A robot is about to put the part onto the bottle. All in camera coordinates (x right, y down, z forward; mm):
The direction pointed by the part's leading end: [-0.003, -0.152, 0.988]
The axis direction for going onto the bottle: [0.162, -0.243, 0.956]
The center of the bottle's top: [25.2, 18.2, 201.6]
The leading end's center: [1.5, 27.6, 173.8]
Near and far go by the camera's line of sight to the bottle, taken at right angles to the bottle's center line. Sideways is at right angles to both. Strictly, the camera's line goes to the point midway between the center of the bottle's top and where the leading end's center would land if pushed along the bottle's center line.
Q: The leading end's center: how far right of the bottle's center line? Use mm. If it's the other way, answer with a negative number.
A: -17.7
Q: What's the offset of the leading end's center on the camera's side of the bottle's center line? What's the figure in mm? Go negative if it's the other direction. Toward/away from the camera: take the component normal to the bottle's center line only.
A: -6.3
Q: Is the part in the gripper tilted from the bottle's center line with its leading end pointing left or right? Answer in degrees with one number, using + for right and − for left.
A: -8
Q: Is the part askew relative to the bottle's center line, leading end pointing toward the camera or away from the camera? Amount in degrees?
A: Away, 8°
